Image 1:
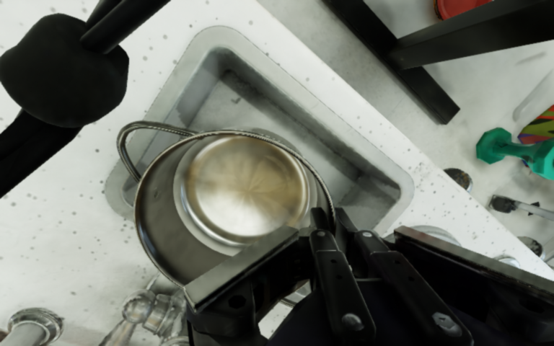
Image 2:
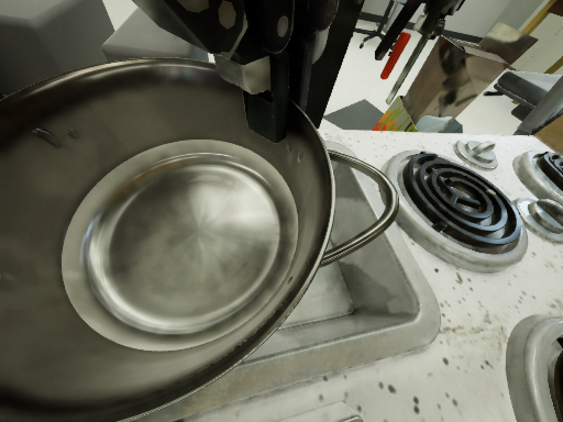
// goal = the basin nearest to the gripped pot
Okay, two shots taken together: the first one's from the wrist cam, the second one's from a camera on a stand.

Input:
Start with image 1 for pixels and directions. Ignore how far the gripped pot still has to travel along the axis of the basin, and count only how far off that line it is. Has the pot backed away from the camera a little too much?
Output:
No

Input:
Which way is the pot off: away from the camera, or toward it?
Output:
toward

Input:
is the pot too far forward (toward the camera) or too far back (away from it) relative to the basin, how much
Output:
too far forward, 11.4 mm

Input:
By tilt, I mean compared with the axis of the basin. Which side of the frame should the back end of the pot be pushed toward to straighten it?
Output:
Right

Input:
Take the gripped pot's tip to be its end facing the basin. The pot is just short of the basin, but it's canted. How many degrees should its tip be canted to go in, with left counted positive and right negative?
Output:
+9°

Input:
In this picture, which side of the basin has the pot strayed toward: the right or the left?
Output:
It has strayed toward the left.

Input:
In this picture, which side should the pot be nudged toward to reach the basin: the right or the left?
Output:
It should be nudged toward the right.

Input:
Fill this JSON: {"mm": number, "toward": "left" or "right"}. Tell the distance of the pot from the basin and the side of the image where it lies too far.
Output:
{"mm": 22.4, "toward": "left"}
